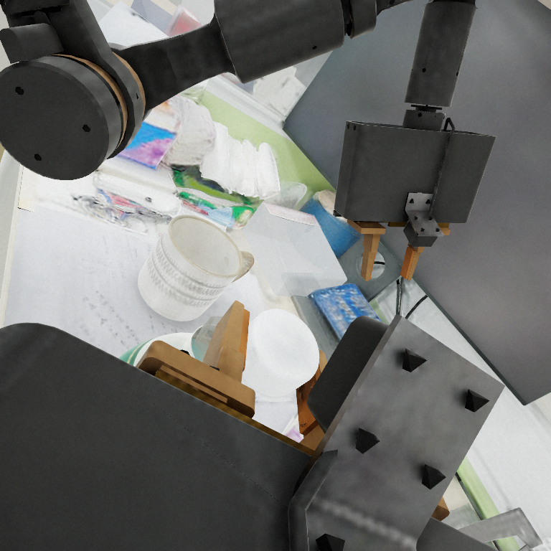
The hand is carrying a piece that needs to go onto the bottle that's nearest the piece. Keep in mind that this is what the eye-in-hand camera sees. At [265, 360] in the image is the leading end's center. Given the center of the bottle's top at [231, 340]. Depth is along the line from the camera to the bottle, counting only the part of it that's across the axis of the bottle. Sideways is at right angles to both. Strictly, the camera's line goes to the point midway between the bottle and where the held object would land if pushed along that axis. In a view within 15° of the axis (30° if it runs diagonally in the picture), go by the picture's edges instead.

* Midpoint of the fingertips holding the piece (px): [271, 339]
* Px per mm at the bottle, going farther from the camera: 1.7
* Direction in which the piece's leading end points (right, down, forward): [-0.54, 0.53, 0.65]
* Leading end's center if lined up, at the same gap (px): [238, 333]
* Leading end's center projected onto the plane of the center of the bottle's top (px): [257, 367]
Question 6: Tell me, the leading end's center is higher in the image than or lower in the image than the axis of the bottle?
Lower
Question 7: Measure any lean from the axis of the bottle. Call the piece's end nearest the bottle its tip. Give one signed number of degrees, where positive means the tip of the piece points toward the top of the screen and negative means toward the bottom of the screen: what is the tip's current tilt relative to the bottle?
2.5
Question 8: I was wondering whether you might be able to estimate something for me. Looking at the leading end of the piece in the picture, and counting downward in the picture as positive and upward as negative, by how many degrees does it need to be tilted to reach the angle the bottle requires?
+2.5°
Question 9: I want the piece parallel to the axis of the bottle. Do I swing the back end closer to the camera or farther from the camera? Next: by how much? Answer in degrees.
11.4° farther
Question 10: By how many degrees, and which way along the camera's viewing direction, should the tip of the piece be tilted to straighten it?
11.4° toward the camera
